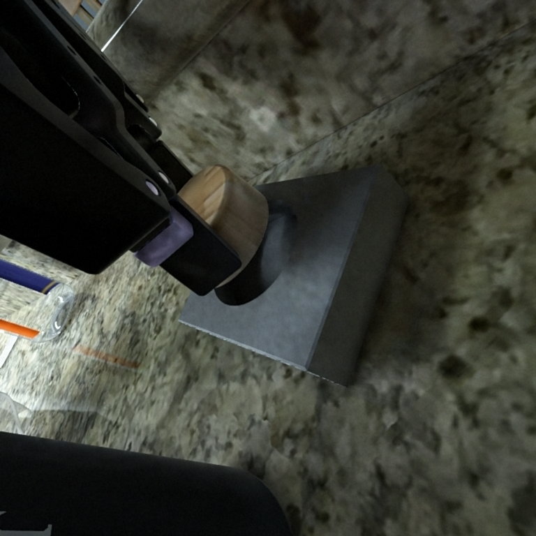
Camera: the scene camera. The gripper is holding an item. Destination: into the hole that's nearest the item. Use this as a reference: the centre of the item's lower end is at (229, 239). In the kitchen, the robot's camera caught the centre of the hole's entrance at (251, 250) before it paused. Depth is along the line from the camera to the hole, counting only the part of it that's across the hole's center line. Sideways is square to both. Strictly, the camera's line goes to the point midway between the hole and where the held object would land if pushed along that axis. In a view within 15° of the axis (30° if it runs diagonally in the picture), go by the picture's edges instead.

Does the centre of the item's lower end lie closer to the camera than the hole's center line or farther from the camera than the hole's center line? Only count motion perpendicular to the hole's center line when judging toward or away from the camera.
farther
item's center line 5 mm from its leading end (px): (221, 233)
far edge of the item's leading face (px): (209, 226)
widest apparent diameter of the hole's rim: 119 px
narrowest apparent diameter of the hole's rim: 65 px
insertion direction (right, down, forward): [0.68, 0.42, 0.59]
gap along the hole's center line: 9.9 mm
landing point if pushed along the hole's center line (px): (245, 248)
